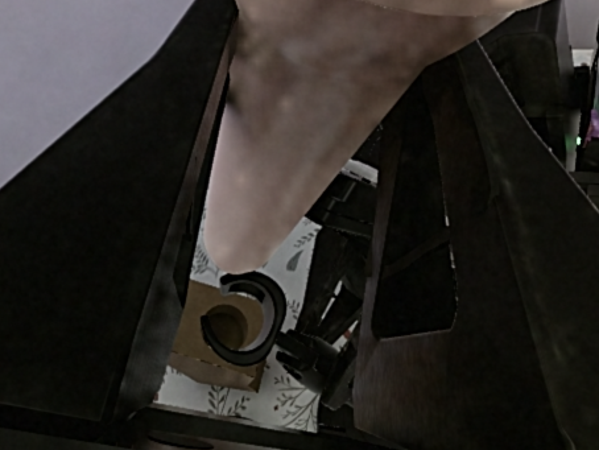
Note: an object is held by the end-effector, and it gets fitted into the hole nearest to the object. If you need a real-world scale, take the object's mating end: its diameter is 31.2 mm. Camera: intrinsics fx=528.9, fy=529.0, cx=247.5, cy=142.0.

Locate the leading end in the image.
(235, 247)

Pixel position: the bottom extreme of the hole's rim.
(224, 353)

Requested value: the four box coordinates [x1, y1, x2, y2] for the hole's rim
[201, 304, 248, 353]

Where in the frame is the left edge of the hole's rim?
(201, 327)

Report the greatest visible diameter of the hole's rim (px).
49 px

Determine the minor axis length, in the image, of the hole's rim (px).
47 px

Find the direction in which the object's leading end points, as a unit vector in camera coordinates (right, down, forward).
[-0.12, 0.41, 0.90]

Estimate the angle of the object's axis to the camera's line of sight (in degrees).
14.4 degrees

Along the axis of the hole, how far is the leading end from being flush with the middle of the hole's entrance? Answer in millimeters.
Hard to tell from nearly end-on: about 164 to 208 mm. A look from the side would help.

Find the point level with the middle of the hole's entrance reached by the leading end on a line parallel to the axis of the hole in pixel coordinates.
(201, 339)

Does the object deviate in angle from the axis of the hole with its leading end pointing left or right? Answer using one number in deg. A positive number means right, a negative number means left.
1.7

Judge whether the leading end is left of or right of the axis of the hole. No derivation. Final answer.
Left

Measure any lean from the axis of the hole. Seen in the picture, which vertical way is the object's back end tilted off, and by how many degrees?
Down, 8.0°

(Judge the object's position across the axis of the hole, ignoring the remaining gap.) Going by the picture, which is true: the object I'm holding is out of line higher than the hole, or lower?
lower

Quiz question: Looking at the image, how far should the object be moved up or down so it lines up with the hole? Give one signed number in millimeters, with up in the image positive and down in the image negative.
+9.3 mm
